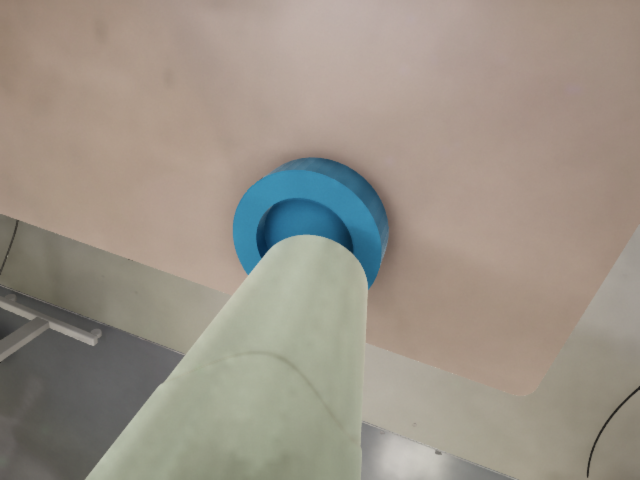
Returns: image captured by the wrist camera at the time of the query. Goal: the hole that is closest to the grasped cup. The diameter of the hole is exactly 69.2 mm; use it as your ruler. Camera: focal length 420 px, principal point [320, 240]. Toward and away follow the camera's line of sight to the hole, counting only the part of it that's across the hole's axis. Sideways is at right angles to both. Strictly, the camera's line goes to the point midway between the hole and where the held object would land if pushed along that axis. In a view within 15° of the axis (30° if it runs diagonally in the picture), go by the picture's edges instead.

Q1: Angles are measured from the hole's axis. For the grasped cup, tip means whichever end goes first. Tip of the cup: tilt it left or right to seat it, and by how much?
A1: Right by 6.3°
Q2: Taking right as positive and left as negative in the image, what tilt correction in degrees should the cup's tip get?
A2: 6.3°
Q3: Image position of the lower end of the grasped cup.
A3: [312, 282]
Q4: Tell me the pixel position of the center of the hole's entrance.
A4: [303, 246]
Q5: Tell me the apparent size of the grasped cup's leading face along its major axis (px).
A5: 109
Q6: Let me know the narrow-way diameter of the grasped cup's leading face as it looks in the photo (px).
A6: 89
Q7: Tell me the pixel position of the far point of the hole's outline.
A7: [281, 280]
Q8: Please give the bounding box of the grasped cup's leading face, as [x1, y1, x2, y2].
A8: [260, 234, 367, 325]
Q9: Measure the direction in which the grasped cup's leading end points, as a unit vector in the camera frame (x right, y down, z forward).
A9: [0.19, -0.46, 0.87]
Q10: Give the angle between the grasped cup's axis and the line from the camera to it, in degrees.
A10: 35.5
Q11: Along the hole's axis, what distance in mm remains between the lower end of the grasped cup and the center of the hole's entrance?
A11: 33 mm
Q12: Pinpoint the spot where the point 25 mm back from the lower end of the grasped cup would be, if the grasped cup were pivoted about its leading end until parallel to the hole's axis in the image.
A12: [299, 304]
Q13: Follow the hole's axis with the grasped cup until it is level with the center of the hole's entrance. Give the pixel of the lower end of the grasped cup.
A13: [327, 258]
